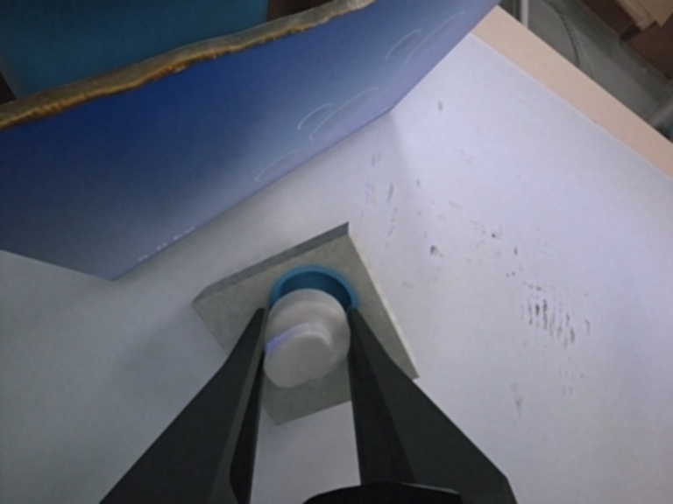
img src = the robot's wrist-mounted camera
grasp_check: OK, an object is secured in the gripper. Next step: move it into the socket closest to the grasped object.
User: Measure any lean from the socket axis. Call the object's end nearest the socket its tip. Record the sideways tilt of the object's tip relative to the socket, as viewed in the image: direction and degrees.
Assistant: Left, 7°

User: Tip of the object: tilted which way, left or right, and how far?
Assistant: 7° to the left

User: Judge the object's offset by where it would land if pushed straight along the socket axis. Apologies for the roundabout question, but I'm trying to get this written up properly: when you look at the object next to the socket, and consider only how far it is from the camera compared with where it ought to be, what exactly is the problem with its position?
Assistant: It's too far from the camera

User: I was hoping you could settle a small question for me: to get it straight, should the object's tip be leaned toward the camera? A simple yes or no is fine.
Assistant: Yes

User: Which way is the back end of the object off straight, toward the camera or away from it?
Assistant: Toward the camera, by 8°.

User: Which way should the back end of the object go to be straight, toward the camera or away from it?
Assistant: Away from the camera, by 8°.
